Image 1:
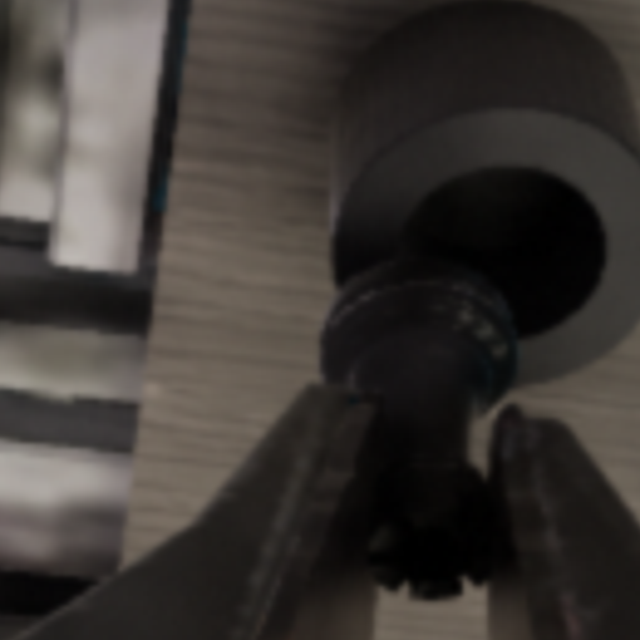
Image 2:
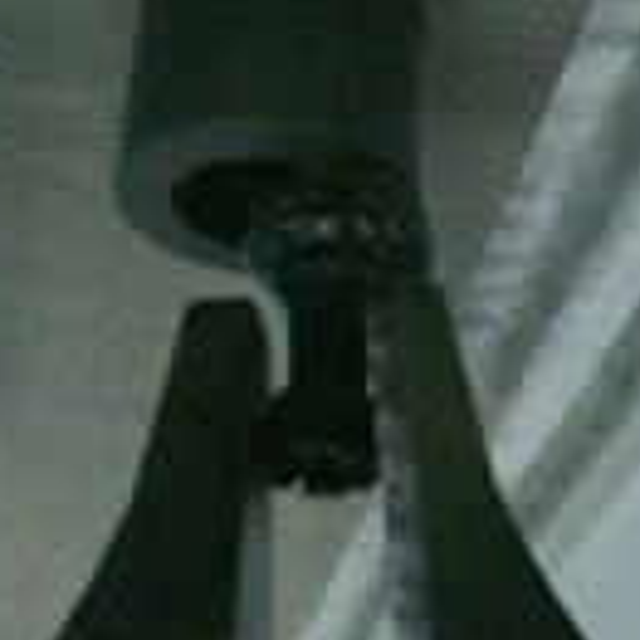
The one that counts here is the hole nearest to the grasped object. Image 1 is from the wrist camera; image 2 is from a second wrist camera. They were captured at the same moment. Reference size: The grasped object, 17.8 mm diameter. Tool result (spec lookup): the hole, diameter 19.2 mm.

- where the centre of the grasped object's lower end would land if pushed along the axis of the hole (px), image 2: (345, 185)
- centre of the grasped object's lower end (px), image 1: (415, 328)
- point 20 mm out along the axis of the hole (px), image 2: (248, 390)
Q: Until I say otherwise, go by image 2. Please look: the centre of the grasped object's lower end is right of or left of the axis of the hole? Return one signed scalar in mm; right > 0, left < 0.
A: 7
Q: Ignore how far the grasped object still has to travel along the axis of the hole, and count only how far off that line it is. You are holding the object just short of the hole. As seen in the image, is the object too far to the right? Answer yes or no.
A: Yes
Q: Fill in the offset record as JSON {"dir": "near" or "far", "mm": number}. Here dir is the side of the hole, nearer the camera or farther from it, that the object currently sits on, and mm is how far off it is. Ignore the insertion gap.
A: {"dir": "near", "mm": 6}
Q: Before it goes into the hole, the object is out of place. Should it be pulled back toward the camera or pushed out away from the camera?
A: Pushed out
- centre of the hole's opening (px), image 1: (501, 257)
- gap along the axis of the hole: 4 mm
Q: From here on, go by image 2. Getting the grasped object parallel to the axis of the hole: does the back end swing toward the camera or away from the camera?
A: away
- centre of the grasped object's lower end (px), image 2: (342, 221)
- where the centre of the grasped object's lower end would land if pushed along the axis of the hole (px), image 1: (413, 303)
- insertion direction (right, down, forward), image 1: [0.00, -0.56, 0.83]
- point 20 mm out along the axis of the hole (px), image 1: (522, 390)
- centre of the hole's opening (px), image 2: (266, 207)
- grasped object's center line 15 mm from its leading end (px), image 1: (425, 445)
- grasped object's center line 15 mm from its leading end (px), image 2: (330, 354)
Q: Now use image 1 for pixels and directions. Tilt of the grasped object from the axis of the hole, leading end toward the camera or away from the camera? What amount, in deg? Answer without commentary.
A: toward, 6°
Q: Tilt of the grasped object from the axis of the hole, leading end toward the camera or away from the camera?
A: toward
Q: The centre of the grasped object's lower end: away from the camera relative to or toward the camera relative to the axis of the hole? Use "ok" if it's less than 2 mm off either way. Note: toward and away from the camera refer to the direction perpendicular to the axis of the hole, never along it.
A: away
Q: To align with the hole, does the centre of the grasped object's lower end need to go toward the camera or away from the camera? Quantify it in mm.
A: toward, 4 mm
